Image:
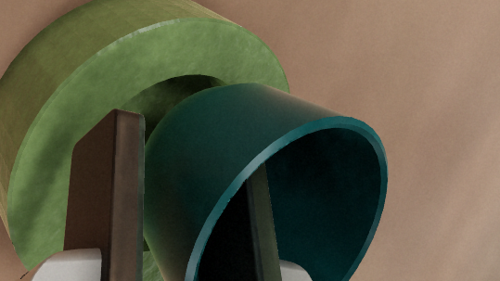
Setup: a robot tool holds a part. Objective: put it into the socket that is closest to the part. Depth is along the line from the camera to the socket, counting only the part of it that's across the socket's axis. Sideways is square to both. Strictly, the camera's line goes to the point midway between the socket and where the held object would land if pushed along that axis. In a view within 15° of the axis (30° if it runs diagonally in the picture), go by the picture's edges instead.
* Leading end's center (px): (206, 153)
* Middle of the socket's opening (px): (174, 164)
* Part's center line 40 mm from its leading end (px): (289, 228)
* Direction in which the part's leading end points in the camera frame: [-0.62, -0.29, 0.73]
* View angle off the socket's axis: 43°
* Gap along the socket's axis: 7.3 mm
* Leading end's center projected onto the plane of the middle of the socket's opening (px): (194, 142)
